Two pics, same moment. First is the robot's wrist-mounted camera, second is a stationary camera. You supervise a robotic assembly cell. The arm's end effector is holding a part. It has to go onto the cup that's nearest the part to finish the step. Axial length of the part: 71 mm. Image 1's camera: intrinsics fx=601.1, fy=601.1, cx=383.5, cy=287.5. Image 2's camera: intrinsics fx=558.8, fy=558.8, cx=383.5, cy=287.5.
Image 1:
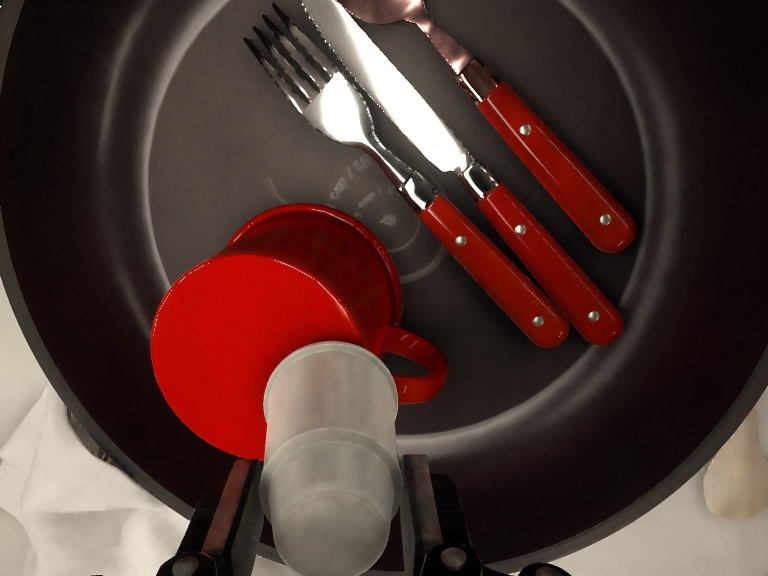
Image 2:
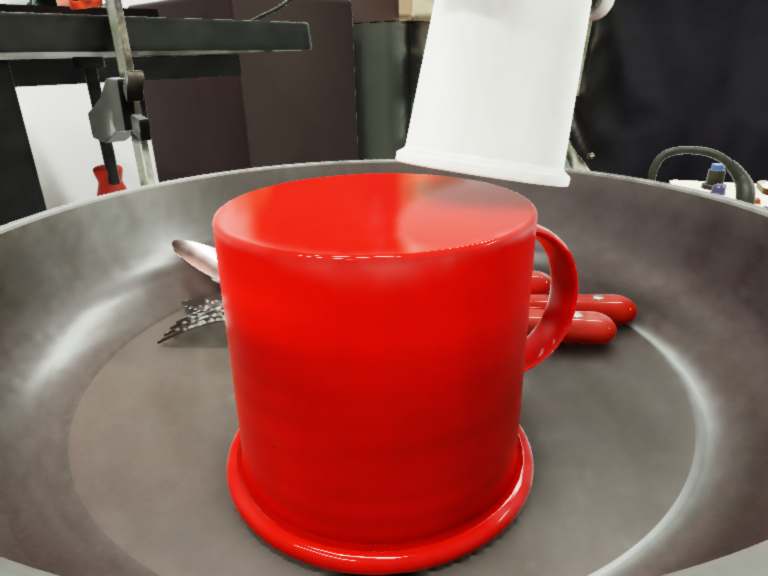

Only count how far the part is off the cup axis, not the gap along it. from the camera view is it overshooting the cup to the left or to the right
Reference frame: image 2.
to the right
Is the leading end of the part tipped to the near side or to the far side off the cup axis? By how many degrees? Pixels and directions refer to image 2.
9 degrees to the near side
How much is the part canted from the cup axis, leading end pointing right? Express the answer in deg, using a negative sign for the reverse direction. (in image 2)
-9
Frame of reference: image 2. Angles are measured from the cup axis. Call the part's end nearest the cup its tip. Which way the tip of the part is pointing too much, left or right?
It points too much to the left.
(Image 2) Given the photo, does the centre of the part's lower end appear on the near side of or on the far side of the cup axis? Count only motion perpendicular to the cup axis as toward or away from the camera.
far side
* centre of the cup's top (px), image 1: (256, 363)
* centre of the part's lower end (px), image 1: (331, 402)
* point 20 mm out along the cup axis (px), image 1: (235, 388)
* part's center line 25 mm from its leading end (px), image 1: (331, 440)
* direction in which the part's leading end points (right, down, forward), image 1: [-0.08, -0.29, 0.95]
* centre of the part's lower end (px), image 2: (480, 173)
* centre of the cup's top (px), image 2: (375, 203)
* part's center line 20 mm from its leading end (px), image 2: (494, 96)
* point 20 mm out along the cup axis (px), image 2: (373, 123)
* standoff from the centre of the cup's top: 5 mm
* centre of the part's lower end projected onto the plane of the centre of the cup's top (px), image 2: (479, 191)
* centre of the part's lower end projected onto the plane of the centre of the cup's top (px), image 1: (334, 395)
